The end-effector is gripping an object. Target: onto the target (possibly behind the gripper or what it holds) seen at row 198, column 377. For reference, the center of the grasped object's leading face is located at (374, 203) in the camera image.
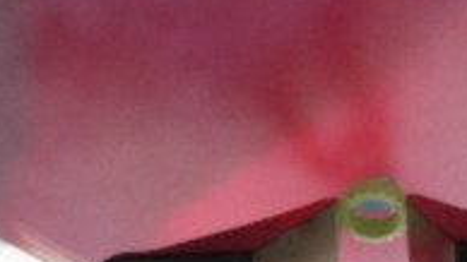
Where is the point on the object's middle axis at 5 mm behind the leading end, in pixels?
(373, 215)
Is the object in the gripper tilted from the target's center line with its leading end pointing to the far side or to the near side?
Far side
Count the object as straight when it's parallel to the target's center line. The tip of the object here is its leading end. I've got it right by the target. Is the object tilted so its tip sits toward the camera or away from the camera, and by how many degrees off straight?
Tip away from the camera, 5°
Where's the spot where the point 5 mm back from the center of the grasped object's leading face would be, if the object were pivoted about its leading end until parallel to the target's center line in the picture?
(378, 215)
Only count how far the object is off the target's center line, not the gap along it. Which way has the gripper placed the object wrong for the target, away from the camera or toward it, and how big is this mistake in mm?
Toward the camera, 2 mm.
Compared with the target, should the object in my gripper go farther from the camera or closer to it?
It should go farther from the camera.
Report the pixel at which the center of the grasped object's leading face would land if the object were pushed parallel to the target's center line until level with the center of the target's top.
(371, 195)
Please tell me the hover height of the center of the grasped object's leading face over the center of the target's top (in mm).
4 mm
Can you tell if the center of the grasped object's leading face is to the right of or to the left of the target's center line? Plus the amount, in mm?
Left, 1 mm
